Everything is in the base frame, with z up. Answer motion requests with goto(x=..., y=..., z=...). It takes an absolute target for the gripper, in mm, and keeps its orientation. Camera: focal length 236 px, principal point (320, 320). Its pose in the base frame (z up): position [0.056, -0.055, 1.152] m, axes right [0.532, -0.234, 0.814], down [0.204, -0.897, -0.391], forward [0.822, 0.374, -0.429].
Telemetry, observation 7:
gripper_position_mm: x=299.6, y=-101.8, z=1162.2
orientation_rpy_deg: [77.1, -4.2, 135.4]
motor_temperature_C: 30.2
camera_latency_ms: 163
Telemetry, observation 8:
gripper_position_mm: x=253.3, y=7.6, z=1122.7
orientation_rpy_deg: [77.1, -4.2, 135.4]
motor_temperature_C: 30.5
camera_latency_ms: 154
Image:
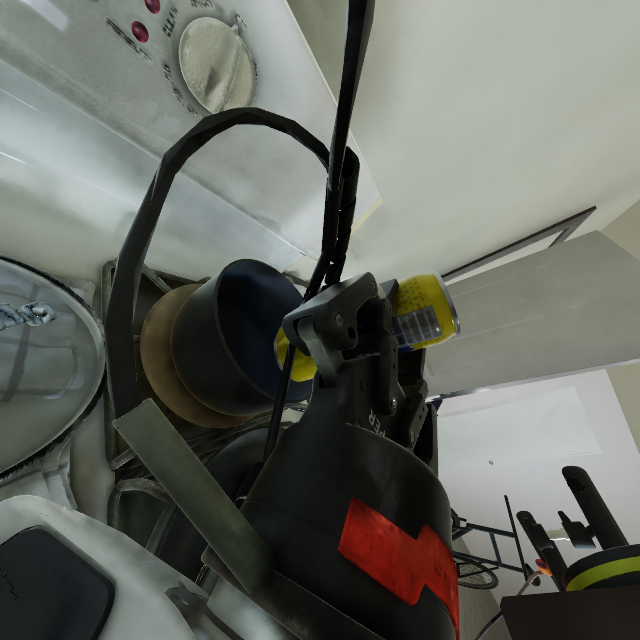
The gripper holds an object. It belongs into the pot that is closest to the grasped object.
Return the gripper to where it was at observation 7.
goto(x=299.6, y=-101.8, z=1162.2)

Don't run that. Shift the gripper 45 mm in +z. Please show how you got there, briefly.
Now at x=253.3, y=7.6, z=1122.7
Move by x=0.0, y=0.0, z=45.0
x: 253.3 + 0.0 = 253.3
y: 7.6 + 0.0 = 7.6
z: 1122.7 + 45.0 = 1167.7
So: goto(x=253.3, y=7.6, z=1167.7)
